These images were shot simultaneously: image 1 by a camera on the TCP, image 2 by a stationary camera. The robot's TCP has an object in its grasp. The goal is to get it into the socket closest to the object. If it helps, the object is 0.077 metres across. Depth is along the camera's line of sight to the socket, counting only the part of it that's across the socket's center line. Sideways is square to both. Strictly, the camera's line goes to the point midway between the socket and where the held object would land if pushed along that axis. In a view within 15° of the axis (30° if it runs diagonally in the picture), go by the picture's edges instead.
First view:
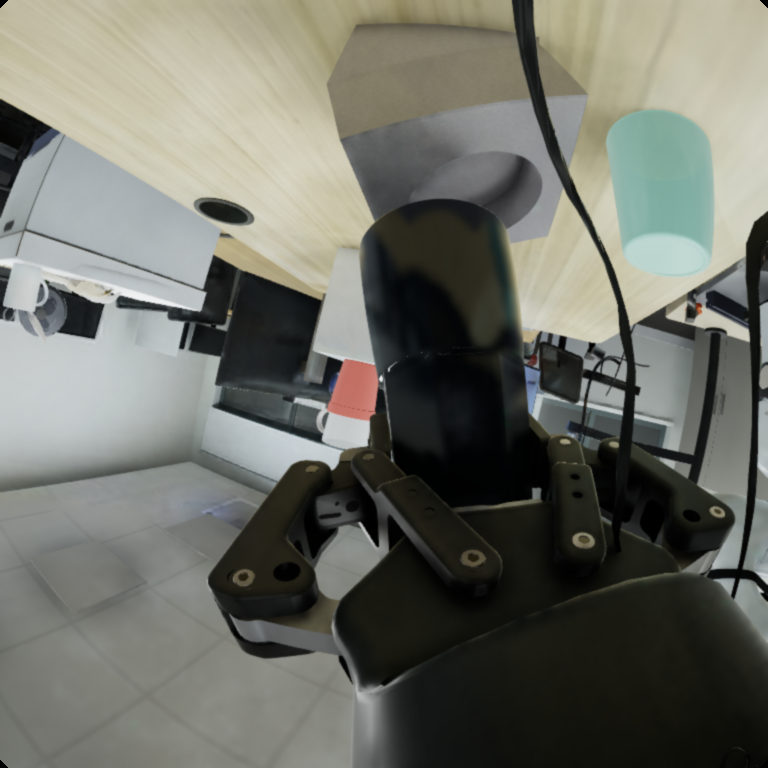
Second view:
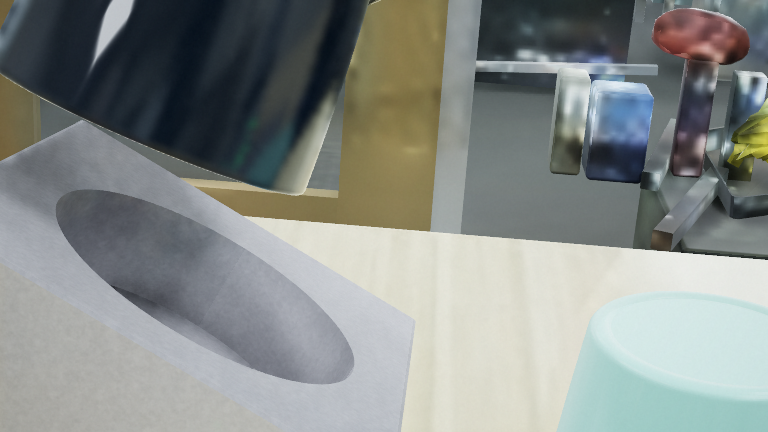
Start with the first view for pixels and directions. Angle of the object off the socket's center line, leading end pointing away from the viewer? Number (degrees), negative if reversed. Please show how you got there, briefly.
Leading end at (434, 251)
50 mm back along its center line: (447, 339)
If it were straight, that would be at (461, 341)
The difference has a component of 4.9 px toward the viewer
At about 0.67 px/mm, that's 4.9 / 0.67 = 7.3 mm
Its back end leans asin(7.3 / 50) = 8° that way, so its leading end points away from the viewer
=> 8
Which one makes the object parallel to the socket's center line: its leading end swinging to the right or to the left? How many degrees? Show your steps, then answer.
Leading end at (434, 251)
50 mm back along its center line: (447, 339)
If it were straight, that would be at (461, 341)
The difference has a component of 11.7 px to the left
At about 2.17 px/mm, that's 11.7 / 2.17 = 5.4 mm
Its back end leans asin(5.4 / 50) = 6° that way, so its leading end points to the right
=> 6° left
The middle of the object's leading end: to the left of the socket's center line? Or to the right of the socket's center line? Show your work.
Leading end at (434, 251), socket at (476, 203)
Gap along the axis ≈ 24.3 mm
Pushed straight in, it lands at (422, 216)
Its miss has a component of 54.2 px to the left
Scale that way ≈ 1.83 px/mm
Offset = 54.2 / 1.83 = 29.6 mm
=> left
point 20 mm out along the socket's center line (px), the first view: (488, 232)
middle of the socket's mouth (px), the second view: (209, 282)
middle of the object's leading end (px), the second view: (148, 127)
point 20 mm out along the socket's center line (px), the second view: (252, 211)
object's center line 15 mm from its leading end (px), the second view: (174, 67)
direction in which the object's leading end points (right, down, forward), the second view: [-0.41, 0.91, 0.09]
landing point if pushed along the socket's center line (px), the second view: (98, 215)
